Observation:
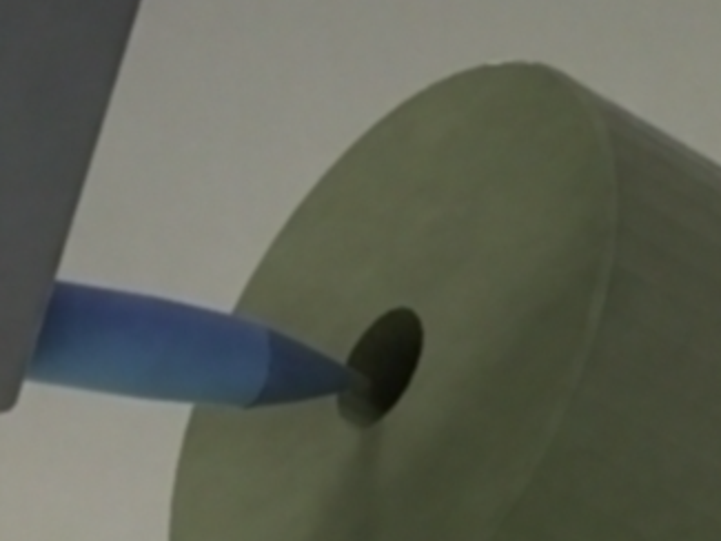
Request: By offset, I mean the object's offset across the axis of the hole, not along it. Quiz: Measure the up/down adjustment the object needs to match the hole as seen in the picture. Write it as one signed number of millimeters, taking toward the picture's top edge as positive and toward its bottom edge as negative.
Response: +1.2 mm
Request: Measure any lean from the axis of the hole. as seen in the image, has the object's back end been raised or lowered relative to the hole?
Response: it's been lowered.
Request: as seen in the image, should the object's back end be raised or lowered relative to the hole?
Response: it should be raised.
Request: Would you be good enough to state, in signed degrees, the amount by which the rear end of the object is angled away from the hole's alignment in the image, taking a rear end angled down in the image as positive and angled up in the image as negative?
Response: +17°
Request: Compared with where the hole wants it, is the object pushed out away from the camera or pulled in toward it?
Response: Pulled in
